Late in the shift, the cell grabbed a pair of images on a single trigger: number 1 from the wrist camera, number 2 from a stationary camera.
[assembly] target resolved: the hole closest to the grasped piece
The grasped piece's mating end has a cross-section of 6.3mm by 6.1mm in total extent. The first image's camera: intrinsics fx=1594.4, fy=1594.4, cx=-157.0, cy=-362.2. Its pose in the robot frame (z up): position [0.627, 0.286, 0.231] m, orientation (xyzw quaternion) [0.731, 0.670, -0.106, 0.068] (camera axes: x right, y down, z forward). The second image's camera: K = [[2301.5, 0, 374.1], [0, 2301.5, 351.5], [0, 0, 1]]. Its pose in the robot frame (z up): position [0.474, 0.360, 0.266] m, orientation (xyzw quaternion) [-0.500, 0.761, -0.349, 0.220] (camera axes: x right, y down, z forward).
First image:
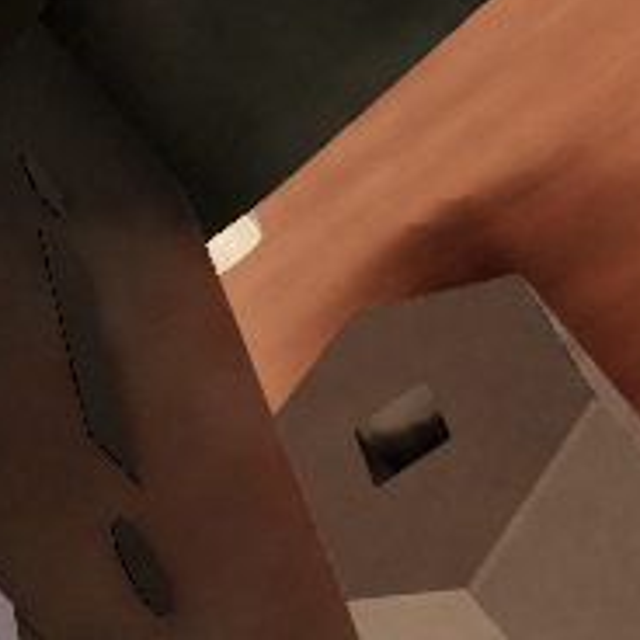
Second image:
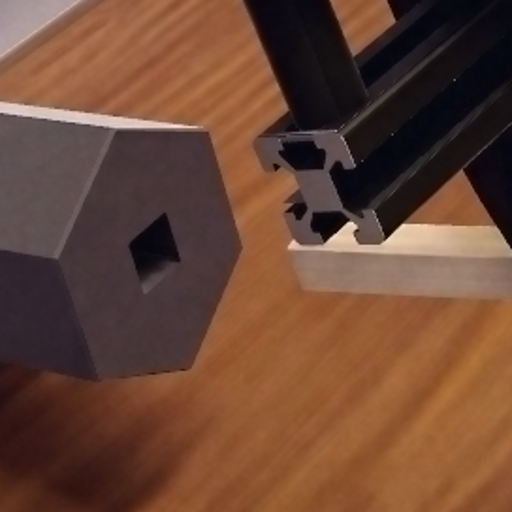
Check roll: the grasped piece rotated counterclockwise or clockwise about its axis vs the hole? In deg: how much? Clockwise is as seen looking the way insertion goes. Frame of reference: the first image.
Counterclockwise, 1°
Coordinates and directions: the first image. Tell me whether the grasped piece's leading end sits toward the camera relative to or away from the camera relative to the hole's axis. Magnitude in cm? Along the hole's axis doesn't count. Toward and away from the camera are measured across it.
Toward, 0.36 cm
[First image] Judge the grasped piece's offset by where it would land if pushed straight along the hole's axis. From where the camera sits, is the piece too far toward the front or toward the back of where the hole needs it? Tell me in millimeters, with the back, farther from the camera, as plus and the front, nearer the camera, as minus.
-3.6 mm
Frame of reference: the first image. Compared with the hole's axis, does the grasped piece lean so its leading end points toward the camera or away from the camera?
Away
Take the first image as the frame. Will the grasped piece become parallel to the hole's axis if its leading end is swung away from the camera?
No
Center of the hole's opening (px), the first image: [401, 433]
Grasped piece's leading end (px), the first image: [229, 241]
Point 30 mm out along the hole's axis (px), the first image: [180, 174]
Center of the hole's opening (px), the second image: [155, 253]
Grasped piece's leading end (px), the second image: [304, 255]
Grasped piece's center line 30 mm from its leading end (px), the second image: [511, 260]
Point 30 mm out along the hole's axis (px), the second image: [348, 285]
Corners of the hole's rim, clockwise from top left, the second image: [127, 244], [165, 211], [181, 262], [144, 295]
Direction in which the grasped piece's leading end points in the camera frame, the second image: [-0.78, -0.04, 0.63]
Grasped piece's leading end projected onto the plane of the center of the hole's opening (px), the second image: [146, 230]
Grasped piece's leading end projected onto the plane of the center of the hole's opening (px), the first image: [415, 459]
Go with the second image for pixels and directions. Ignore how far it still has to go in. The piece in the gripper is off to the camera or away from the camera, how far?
To the camera, 2.4 mm.
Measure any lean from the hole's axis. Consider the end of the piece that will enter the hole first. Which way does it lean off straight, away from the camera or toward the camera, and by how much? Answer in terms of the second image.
Away from the camera, 5°
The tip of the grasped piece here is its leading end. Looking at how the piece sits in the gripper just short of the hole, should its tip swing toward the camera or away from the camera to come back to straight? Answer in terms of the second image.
Its tip should swing 5° toward the camera.
